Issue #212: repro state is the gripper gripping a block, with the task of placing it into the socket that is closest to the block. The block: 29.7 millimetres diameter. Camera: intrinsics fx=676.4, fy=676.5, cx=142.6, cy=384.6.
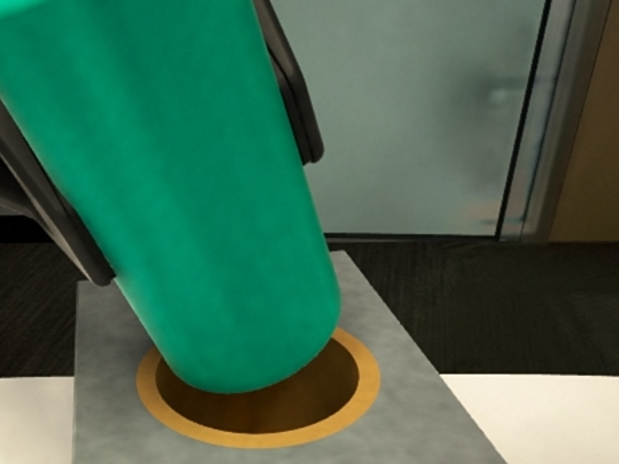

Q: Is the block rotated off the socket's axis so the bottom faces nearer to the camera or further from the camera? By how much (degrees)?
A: Further, 16 deg
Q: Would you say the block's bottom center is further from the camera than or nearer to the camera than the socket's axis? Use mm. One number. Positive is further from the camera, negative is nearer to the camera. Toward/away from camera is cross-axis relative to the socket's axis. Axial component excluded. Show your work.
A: Bottom at (249, 321), socket at (254, 370)
Gap along the axis ≈ 7.7 mm
Pushed straight in, it lands at (249, 361)
Its miss has a component of 9.1 px further from the camera
Scale that way ≈ 3.35 px/mm
Offset = 9.1 / 3.35 = 2.7 mm
Answer: 2.7
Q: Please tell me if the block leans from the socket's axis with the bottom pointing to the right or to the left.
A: Right
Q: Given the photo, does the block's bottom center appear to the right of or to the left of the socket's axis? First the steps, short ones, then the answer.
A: Bottom at (249, 321), socket at (254, 370)
Gap along the axis ≈ 7.7 mm
Pushed straight in, it lands at (249, 361)
Its miss has a component of 5.1 px to the left
Scale that way ≈ 6.1 px/mm
Offset = 5.1 / 6.1 = 0.8 mm
Answer: Left
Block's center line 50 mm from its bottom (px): (113, 22)
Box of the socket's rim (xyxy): [155, 320, 359, 433]
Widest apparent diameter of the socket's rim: 204 px
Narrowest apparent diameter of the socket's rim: 113 px
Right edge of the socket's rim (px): (359, 369)
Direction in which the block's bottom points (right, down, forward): [0.41, 0.59, 0.69]
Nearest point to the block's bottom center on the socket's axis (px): (254, 330)
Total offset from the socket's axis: 2.8 mm
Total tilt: 23 deg
